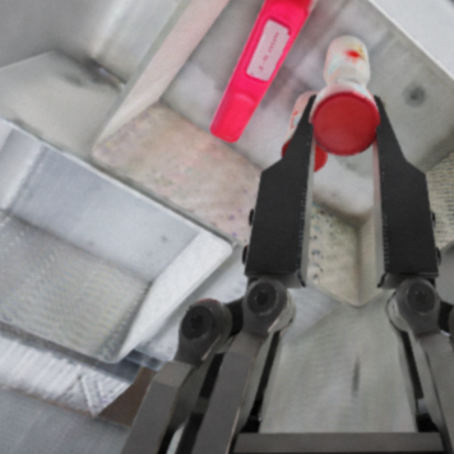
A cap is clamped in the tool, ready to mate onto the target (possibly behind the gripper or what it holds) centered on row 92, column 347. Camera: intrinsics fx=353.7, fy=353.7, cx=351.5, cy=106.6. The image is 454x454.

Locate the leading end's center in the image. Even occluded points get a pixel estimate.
[344, 112]

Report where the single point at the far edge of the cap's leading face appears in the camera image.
[344, 142]

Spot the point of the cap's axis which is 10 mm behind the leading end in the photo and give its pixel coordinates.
[344, 122]

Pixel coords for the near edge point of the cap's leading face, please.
[345, 80]

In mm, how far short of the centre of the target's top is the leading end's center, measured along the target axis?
34 mm

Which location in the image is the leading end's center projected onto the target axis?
[346, 130]

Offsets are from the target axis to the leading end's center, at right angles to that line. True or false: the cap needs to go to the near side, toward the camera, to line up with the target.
False

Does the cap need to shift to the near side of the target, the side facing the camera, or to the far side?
far

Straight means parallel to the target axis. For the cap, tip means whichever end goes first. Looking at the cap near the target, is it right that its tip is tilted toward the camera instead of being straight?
No

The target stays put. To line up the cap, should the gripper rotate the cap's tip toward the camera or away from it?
Rotate the tip 9° toward the camera.
